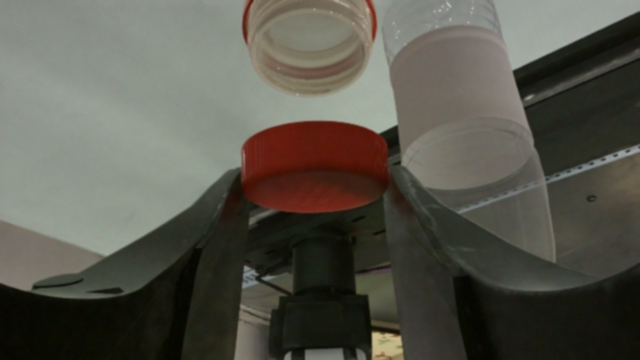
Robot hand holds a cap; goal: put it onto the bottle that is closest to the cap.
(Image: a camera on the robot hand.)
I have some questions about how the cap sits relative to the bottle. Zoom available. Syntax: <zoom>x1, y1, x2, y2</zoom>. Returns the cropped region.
<zoom>170, 0, 510, 340</zoom>
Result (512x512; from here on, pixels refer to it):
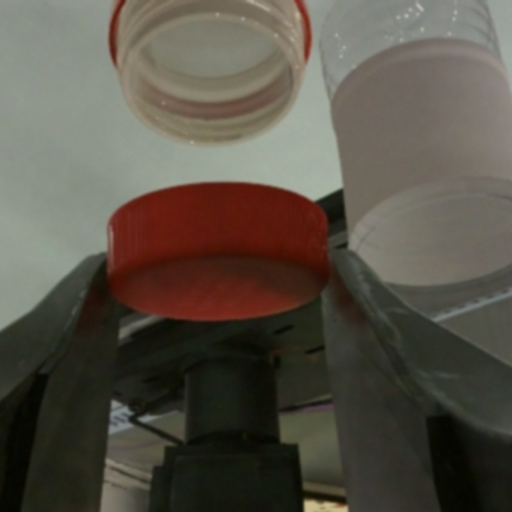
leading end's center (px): (217, 229)
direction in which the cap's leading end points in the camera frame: [-0.03, -0.94, 0.34]
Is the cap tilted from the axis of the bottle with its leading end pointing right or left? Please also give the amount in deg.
left, 1°
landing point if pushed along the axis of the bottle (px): (215, 124)
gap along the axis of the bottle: 0.0264 m
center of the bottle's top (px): (211, 87)
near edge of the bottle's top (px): (209, 11)
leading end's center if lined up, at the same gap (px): (212, 195)
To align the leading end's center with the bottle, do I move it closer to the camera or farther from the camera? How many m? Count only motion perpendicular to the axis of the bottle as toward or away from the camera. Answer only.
closer, 0.0101 m
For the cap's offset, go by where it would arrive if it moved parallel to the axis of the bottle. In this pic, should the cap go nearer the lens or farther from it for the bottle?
Nearer
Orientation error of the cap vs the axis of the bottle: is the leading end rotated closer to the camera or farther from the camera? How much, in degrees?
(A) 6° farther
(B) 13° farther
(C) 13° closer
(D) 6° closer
C
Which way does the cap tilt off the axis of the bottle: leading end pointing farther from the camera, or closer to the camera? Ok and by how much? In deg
closer, 13°
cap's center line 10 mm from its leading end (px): (218, 281)
